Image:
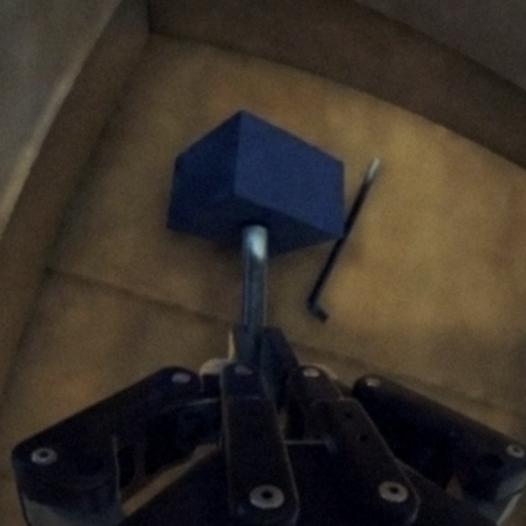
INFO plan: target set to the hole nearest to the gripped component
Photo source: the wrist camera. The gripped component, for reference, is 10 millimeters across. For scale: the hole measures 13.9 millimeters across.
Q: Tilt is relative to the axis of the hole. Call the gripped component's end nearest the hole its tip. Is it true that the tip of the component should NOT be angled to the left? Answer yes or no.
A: yes

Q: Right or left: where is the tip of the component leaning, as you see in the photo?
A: left

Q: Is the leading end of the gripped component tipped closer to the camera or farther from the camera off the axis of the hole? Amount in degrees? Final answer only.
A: 0 degrees
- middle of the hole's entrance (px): (255, 225)
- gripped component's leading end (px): (254, 229)
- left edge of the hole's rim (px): (238, 224)
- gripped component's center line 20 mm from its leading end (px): (254, 276)
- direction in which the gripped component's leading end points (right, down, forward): [0.05, -0.99, 0.16]
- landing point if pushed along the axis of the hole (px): (255, 227)
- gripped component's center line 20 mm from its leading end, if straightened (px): (251, 275)
